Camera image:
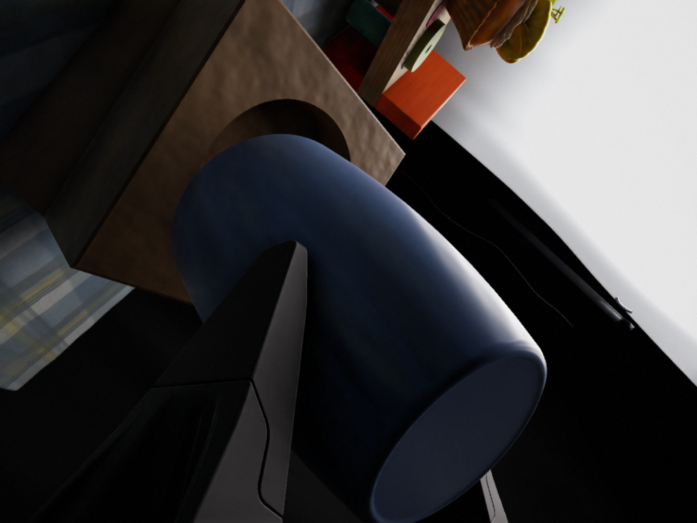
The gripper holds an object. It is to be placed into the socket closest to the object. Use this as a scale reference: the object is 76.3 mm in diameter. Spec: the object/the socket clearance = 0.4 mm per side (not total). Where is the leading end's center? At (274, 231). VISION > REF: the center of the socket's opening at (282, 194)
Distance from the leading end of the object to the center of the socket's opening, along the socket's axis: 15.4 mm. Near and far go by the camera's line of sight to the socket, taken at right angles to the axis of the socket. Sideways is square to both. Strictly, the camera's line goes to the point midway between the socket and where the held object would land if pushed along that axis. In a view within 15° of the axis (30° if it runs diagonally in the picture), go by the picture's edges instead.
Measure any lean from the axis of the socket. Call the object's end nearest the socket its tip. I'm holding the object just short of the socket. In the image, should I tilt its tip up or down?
Down

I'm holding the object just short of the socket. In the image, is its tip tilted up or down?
Up

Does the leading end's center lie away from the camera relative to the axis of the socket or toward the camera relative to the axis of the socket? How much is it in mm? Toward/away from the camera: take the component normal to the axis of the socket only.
Toward, 6 mm

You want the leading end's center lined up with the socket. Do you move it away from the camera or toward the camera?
Away

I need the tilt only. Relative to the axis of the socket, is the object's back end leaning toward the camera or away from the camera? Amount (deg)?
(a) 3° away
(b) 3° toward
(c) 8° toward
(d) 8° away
c
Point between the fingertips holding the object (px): (369, 304)
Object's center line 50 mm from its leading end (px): (336, 300)
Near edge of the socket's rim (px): (211, 144)
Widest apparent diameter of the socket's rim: 184 px
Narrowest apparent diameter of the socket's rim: 148 px
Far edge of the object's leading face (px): (335, 270)
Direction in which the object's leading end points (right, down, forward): [-0.51, -0.47, 0.72]
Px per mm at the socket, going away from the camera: 1.9
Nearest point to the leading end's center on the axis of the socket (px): (303, 207)
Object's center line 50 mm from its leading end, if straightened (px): (359, 292)
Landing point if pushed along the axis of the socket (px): (254, 217)
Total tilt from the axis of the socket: 10°
